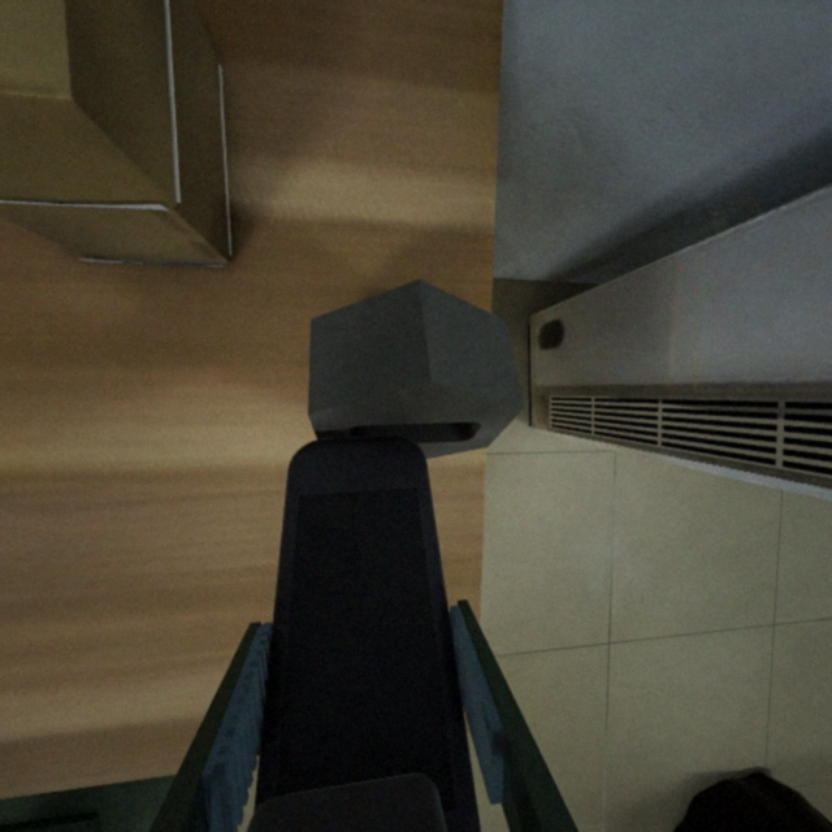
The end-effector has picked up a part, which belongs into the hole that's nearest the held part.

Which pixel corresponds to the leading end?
(358, 445)
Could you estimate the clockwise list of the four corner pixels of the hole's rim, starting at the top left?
(345, 426), (485, 421), (470, 441), (348, 446)
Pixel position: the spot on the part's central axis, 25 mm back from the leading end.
(360, 493)
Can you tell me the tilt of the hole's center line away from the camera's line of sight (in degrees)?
70.3 deg
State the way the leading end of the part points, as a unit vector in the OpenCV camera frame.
[-0.11, -0.81, 0.58]
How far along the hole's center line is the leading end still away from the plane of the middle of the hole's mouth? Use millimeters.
5 mm
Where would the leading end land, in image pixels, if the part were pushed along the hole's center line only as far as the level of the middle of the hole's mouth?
(358, 434)
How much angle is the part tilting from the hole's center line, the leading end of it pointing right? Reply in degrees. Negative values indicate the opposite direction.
-1.0
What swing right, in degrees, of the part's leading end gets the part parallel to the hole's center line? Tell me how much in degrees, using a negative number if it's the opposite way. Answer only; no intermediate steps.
1.0
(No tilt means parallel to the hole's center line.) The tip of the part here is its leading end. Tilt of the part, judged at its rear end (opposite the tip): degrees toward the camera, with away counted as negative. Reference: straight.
13.4°
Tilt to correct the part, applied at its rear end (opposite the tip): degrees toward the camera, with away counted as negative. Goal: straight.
-13.4°
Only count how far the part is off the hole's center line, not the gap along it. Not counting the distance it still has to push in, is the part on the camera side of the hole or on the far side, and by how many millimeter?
On the camera side, 4 mm.
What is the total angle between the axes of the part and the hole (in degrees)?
13.4 deg
